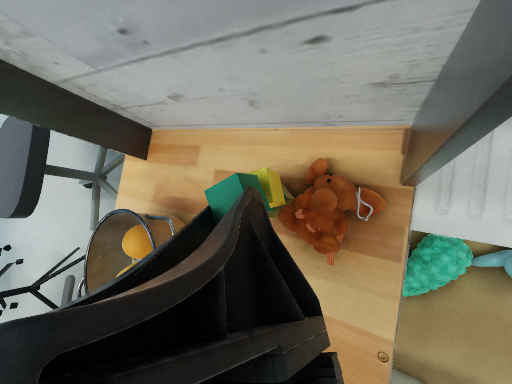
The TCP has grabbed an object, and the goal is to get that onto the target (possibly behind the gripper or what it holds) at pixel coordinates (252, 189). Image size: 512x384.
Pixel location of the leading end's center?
(248, 200)
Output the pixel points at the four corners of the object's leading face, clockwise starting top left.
(227, 190), (257, 174), (272, 211), (241, 224)
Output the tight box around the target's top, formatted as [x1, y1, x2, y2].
[234, 166, 273, 211]
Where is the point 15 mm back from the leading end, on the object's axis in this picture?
(238, 201)
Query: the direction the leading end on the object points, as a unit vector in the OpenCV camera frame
[0.44, -0.03, 0.90]
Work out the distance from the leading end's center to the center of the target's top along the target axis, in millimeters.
3.9 mm
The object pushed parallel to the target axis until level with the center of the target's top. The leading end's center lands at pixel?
(251, 200)
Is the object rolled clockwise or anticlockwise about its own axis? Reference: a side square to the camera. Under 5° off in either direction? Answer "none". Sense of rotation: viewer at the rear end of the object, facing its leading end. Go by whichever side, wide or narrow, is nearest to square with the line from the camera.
anticlockwise
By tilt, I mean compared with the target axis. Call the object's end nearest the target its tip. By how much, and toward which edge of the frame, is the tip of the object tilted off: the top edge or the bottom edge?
8.0° toward the top edge
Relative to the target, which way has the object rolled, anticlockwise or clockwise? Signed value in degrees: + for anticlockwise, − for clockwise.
8.6
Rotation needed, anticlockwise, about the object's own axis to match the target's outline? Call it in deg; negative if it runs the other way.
-8.6
